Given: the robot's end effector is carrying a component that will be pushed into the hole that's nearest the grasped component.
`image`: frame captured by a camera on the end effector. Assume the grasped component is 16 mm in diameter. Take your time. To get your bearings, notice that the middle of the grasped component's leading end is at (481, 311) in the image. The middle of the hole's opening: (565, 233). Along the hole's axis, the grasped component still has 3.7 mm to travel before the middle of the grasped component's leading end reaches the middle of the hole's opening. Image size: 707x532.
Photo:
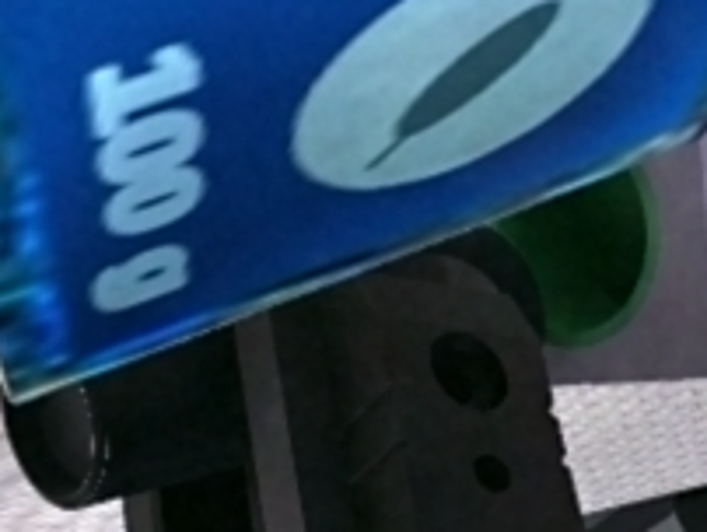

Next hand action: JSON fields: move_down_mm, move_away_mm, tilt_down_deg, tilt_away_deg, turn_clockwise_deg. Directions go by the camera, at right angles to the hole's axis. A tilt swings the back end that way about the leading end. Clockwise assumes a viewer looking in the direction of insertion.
{"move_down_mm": -5.9, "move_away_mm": -7.2, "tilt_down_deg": -5, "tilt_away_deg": -5, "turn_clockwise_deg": 0}
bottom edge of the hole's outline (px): (575, 333)
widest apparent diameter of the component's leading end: 183 px
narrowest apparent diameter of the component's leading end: 125 px
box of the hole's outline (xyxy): [489, 131, 647, 333]
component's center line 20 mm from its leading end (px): (304, 355)
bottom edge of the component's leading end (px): (496, 401)
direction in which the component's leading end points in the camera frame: [0.75, -0.20, 0.63]
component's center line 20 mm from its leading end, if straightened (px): (314, 333)
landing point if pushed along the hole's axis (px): (508, 308)
